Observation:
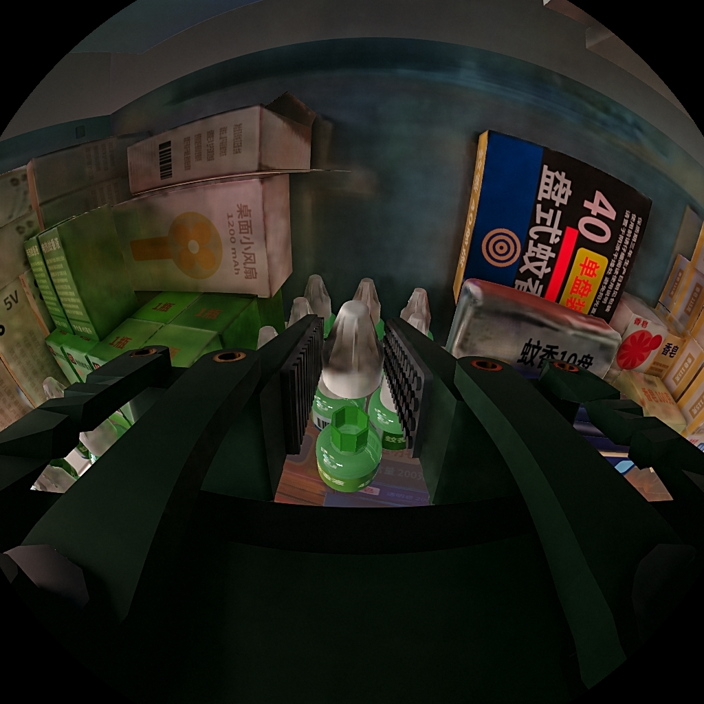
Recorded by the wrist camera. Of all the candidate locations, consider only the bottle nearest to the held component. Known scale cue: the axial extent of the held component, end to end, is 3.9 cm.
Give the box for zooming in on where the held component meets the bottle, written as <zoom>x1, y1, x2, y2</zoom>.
<zoom>240, 250, 470, 480</zoom>
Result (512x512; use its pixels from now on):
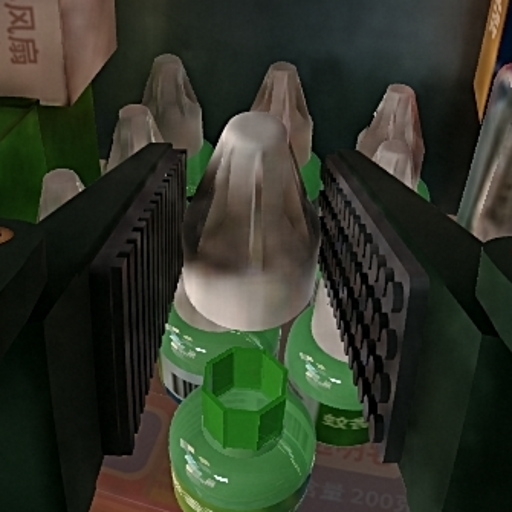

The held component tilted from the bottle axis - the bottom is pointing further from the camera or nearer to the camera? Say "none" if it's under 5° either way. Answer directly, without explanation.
further

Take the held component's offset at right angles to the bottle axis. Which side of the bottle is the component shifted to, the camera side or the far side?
The far side, 2 mm.
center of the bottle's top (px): x=245, y=379
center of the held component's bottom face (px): x=249, y=275
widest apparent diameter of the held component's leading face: 131 px
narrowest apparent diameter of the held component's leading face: 105 px
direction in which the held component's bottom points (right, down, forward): [-0.03, 0.66, 0.75]
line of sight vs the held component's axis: 37°
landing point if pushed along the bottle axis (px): x=244, y=372
